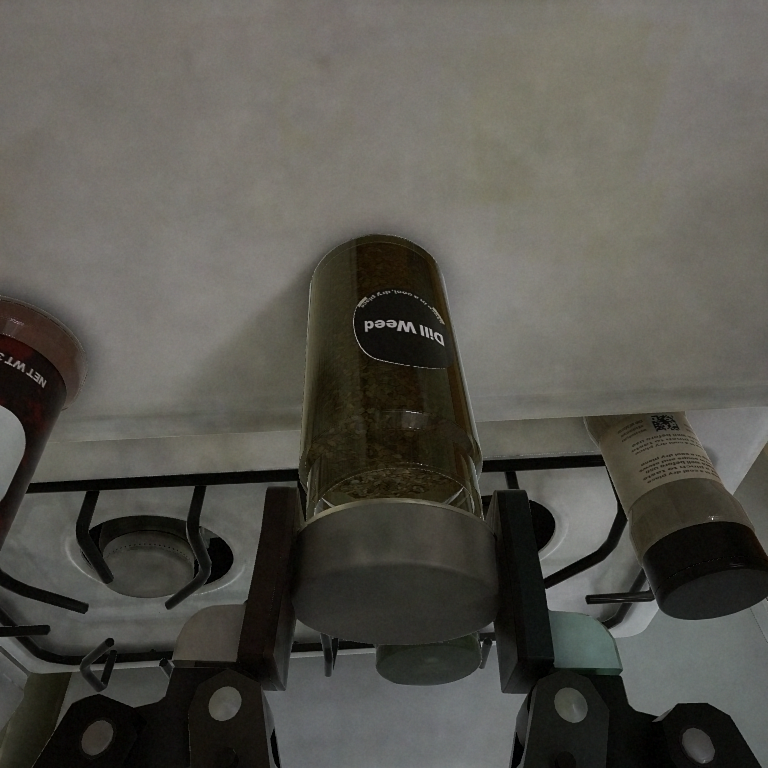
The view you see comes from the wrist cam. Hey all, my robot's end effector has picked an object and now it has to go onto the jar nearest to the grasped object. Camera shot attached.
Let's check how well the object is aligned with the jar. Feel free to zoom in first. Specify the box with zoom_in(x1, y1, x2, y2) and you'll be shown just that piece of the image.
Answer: zoom_in(250, 320, 560, 630)
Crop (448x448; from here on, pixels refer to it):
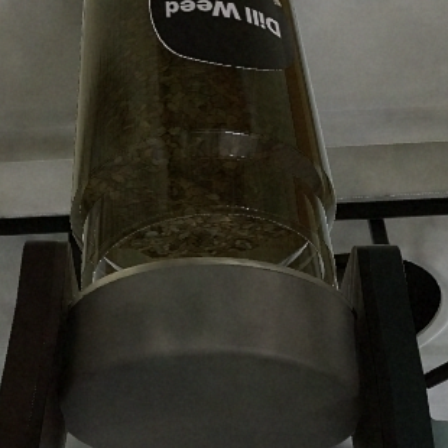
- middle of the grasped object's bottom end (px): (210, 331)
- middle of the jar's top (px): (208, 287)
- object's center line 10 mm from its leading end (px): (210, 395)
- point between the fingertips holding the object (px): (210, 260)
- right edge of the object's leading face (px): (359, 330)
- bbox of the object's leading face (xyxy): [61, 254, 359, 390]
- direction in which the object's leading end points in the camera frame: [0.01, -0.75, 0.66]
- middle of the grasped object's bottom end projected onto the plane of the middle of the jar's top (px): (207, 302)
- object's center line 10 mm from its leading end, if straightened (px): (214, 393)

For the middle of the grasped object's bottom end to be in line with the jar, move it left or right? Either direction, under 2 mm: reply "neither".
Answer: neither

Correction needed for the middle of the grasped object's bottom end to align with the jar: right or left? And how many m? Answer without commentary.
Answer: right, 0.0003 m

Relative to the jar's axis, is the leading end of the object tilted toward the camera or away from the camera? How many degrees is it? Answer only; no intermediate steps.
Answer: toward, 4.5°

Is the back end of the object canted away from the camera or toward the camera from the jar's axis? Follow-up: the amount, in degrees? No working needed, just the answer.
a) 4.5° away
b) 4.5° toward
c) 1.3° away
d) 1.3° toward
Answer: a

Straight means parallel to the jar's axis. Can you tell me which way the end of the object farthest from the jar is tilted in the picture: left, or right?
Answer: Left

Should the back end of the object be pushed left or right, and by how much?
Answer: Right, 4.0°

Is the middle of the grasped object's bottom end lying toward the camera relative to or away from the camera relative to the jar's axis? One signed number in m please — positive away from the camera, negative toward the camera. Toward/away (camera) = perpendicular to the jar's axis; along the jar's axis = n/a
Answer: 0.0042

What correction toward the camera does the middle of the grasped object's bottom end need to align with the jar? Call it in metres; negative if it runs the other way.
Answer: 0.0042
